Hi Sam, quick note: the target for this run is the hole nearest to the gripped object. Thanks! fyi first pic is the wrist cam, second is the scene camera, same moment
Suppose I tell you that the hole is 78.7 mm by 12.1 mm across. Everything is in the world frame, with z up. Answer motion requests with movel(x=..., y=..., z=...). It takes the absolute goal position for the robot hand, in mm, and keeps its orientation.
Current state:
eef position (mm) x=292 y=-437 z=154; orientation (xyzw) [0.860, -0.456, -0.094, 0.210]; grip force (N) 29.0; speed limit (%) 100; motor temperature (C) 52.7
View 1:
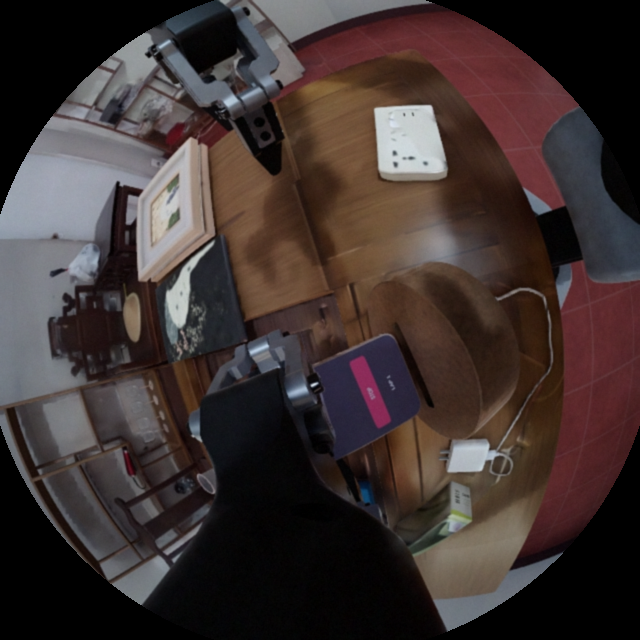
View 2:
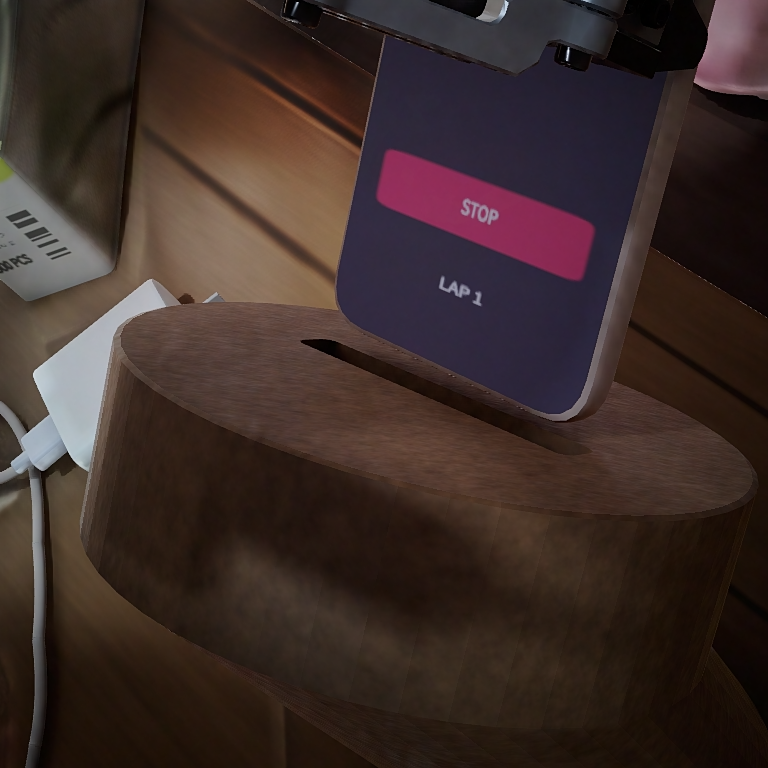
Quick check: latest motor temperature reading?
52.7 C
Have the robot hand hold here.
movel(x=292, y=-437, z=154)
